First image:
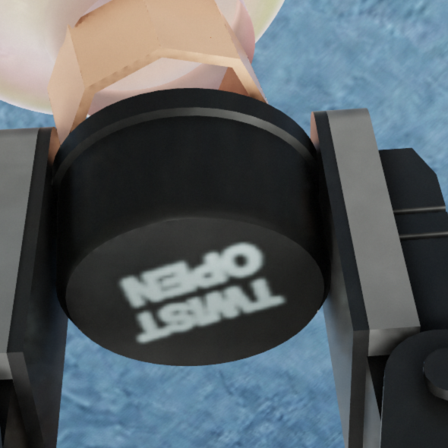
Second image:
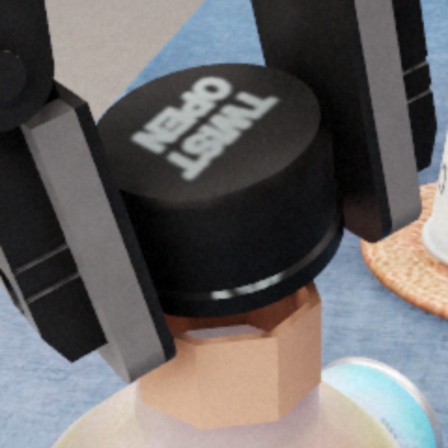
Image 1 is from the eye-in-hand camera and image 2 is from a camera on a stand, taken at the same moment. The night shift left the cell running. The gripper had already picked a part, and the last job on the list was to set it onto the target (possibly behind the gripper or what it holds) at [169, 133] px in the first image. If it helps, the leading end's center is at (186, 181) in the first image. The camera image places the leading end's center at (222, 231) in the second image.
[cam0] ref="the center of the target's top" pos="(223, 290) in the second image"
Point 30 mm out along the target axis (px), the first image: (228, 308)
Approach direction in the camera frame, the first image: [-0.26, -0.63, 0.73]
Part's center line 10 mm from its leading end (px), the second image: (209, 172)
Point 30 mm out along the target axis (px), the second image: (213, 85)
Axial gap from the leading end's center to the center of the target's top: 9 mm
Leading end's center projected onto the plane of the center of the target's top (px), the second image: (225, 290)
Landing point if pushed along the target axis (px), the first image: (170, 133)
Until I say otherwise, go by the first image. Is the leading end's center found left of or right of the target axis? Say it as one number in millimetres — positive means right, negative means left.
0
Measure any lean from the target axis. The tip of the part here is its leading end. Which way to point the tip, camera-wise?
Away from the camera.
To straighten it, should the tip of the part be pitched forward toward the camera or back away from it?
The tip should be pitched back away from the camera.
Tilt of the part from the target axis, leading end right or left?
Right
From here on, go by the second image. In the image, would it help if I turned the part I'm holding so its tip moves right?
No
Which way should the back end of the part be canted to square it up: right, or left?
It should be canted right.
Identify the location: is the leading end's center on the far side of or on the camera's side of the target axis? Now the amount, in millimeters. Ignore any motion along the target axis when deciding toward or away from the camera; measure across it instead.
0 mm
